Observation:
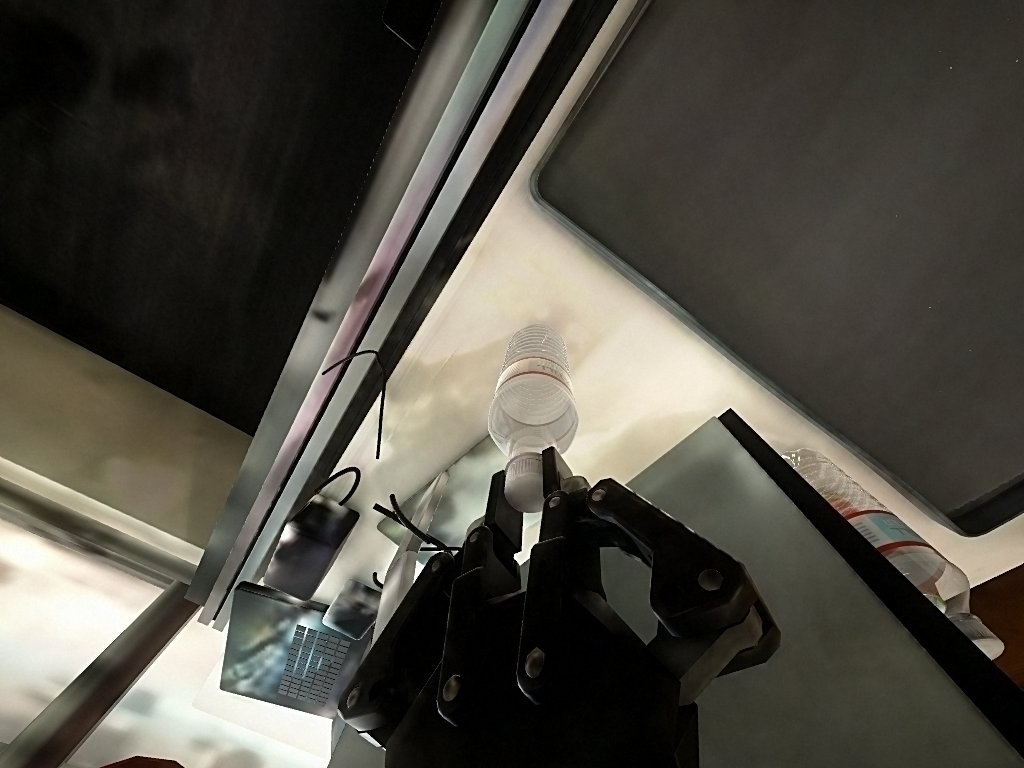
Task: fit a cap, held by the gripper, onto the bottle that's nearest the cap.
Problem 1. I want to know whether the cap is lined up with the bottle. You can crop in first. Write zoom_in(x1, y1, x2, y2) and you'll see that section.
zoom_in(480, 420, 580, 520)
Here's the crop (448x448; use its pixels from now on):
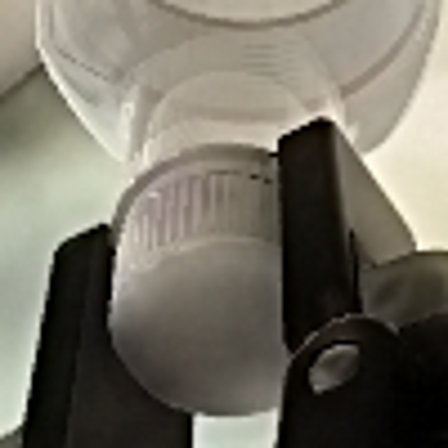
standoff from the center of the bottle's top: 10.4 mm
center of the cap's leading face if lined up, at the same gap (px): [224, 261]
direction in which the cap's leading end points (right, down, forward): [0.05, -0.43, 0.90]
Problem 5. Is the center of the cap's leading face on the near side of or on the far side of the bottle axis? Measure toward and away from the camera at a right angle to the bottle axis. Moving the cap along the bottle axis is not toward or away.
near side
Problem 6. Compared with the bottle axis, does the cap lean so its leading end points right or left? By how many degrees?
left, 1°
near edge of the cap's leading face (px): [231, 139]
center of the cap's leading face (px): [226, 236]
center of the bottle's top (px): [226, 206]
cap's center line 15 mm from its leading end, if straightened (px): [222, 325]
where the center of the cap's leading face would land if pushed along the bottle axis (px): [229, 181]
